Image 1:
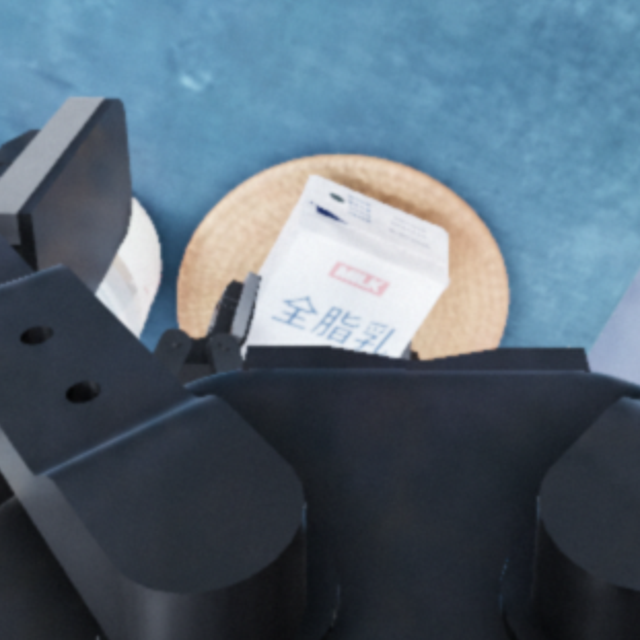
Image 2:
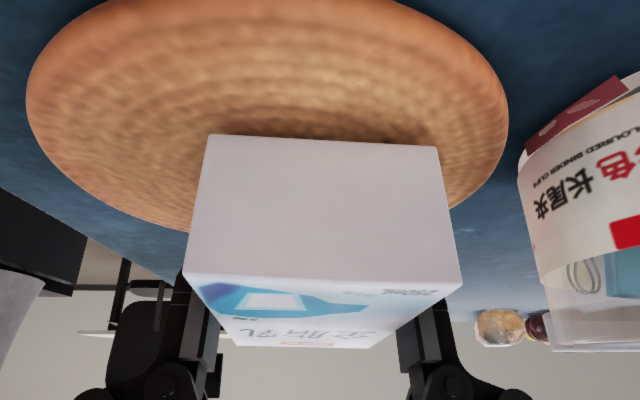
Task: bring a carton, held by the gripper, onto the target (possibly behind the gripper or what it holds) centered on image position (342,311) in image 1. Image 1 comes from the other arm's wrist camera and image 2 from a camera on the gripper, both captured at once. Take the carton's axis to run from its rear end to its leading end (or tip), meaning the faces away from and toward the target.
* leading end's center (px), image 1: (328, 288)
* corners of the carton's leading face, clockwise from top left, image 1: (313, 171), (446, 228), (342, 390), (219, 343)
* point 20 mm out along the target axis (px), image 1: (339, 337)
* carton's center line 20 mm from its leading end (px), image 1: (324, 318)
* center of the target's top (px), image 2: (280, 186)
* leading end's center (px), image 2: (312, 223)
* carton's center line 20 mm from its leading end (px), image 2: (311, 271)
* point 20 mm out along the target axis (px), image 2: (278, 238)
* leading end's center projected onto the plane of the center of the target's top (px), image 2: (312, 202)
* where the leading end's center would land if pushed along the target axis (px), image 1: (330, 276)

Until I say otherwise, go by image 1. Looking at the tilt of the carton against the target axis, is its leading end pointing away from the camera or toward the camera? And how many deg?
toward, 7°

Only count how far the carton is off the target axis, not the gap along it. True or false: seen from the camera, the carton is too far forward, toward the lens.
True

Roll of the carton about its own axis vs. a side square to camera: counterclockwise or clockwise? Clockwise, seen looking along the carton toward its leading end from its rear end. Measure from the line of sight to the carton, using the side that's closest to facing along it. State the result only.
clockwise

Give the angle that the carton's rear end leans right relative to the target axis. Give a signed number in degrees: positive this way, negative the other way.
-1

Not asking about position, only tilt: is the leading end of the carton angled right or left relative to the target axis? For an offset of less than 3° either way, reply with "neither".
neither

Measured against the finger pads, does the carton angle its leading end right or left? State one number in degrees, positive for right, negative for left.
0
